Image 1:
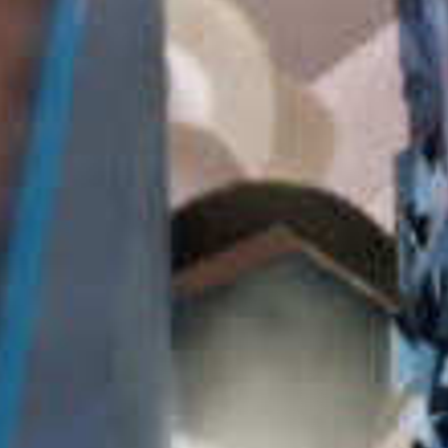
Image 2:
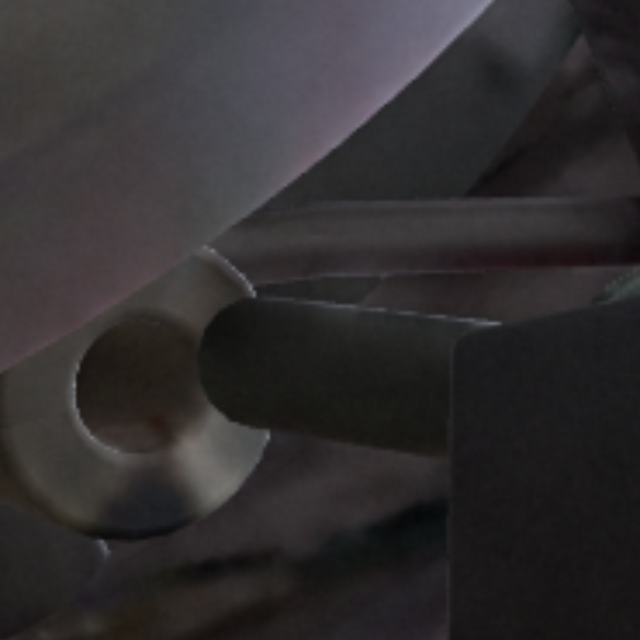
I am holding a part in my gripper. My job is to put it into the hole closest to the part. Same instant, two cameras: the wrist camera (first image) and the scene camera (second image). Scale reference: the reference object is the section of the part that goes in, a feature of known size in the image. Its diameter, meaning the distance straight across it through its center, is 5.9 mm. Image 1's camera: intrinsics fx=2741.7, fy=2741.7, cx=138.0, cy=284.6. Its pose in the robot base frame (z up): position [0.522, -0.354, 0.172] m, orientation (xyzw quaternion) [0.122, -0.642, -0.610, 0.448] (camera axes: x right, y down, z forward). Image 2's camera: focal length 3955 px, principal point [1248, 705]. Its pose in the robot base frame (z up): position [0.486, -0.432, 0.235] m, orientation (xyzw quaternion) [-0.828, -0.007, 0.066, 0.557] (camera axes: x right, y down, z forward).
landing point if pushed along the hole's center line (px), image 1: [163, 159]
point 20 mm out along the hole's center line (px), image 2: [360, 458]
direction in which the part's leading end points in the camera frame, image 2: [-0.67, -0.13, 0.73]
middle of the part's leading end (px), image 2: [250, 360]
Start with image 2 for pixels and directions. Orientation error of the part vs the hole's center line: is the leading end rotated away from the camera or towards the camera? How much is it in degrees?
2 deg away
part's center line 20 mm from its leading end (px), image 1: [221, 261]
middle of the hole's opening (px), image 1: [142, 106]
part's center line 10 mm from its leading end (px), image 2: [361, 376]
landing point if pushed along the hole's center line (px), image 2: [133, 325]
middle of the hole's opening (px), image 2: [143, 388]
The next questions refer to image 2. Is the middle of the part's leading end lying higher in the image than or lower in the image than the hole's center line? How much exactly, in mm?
3 mm higher
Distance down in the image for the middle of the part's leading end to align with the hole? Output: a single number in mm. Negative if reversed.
+3
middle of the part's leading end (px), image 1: [177, 179]
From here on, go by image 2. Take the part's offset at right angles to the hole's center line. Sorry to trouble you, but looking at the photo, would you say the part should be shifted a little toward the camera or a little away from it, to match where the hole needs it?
away
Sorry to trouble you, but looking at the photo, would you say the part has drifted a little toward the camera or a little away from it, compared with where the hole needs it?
toward
